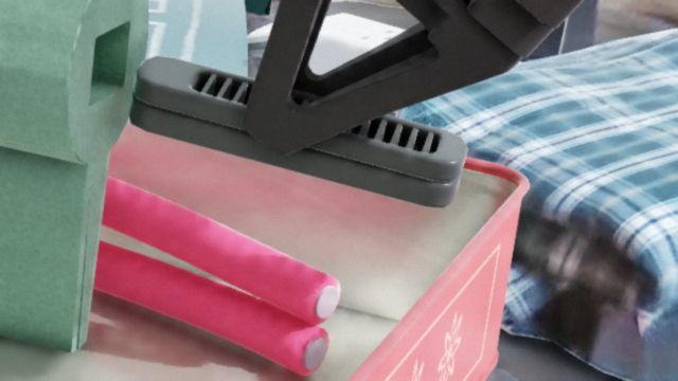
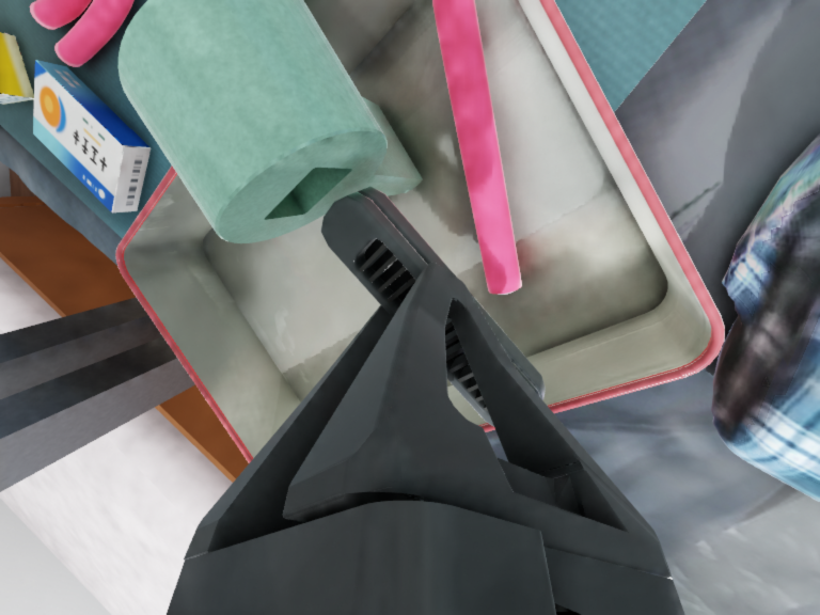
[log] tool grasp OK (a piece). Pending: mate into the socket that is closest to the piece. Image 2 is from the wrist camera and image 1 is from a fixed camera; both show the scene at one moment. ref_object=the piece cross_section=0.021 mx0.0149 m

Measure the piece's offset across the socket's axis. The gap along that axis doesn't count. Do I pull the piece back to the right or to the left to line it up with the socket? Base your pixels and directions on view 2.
left
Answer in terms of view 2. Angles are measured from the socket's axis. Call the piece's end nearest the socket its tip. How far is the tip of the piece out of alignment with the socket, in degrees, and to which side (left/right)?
10 degrees, left
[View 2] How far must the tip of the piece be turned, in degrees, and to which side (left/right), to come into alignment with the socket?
10 degrees, right
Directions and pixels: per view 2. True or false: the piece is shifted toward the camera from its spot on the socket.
False
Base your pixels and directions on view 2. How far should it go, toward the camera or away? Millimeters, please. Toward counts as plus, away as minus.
+3 mm
